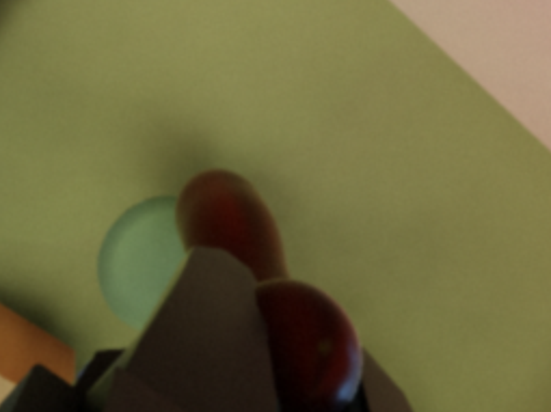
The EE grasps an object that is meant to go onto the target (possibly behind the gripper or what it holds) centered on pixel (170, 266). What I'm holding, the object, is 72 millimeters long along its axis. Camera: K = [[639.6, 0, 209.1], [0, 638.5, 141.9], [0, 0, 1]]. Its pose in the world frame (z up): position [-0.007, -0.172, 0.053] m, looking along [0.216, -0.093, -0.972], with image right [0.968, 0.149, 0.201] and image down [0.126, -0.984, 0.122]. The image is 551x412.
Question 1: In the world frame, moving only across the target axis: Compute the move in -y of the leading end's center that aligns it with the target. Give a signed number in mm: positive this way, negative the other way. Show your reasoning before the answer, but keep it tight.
Move right ≈ -8.2 mm, along [0.99, 0.15, 0.00]
Move down in the image ≈ 16.8 mm, along [0.15, -0.99, 0.00]
y: -8.2 × 0.15 + 16.8 × -0.99 = -17.9 mm
So: 17.9
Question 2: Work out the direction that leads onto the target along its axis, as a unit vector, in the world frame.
[0.00, 0.00, -1.00]
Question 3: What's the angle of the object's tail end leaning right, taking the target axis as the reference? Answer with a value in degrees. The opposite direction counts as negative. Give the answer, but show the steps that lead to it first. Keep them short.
Leading end at (214, 205)
50 mm back along its center line: (265, 307)
If it were straight, that would be at (288, 281)
The difference has a component of 22.0 px left
At about 6.78 px/mm, that's 22.0 / 6.78 = 3.2 mm
Its tail end leans asin(3.2 / 50) = 4° that way, so its leading end points right
So: -4
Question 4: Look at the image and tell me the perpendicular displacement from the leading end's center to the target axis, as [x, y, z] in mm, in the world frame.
[-5.6, -17.9, 0.0]
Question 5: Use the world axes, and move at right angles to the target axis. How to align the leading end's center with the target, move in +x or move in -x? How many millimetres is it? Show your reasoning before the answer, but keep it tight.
Move right ≈ -8.2 mm, along [0.99, 0.15, 0.00]
Move down in the image ≈ 16.8 mm, along [0.15, -0.99, 0.00]
x: -8.2 × 0.99 + 16.8 × 0.15 = -5.6 mm
So: -x, 5.6 mm
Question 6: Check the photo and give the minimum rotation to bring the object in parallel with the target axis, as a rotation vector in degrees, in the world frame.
[-5, 3, 0]
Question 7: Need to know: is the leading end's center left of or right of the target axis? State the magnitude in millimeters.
Right, 8.2 mm
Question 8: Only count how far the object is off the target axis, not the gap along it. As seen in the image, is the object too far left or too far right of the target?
Too far right
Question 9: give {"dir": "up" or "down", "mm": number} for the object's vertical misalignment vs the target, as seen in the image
{"dir": "up", "mm": 16.8}
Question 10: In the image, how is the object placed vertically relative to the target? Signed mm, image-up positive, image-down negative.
+16.8 mm
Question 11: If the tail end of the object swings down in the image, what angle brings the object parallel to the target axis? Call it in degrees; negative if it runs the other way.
-4
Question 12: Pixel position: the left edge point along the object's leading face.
(175, 206)
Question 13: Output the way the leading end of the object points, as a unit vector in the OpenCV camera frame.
[-0.14, -0.20, 0.97]
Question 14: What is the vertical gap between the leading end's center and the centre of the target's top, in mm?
11.1 mm
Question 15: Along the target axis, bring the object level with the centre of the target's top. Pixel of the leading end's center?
(204, 194)
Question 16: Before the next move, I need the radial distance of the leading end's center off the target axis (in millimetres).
18.7 mm
